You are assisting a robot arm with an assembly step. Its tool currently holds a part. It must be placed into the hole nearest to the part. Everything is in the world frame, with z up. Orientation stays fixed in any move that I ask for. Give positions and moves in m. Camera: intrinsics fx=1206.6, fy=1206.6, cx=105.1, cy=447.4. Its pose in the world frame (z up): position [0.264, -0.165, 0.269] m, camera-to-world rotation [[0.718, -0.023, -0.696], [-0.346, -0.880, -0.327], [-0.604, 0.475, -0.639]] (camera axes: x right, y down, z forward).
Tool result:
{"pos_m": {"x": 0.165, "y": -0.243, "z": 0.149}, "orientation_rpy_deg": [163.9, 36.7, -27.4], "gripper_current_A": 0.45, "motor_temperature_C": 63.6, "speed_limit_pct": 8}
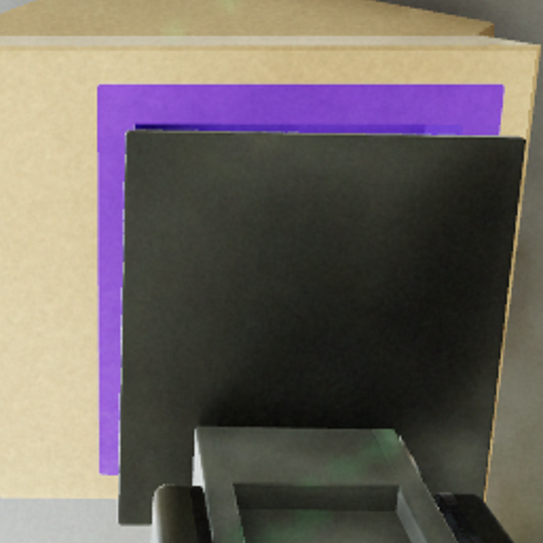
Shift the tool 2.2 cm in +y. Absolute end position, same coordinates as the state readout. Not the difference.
{"x": 0.165, "y": -0.221, "z": 0.149}
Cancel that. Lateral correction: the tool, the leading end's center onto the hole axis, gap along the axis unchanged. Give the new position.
{"x": 0.165, "y": -0.249, "z": 0.149}
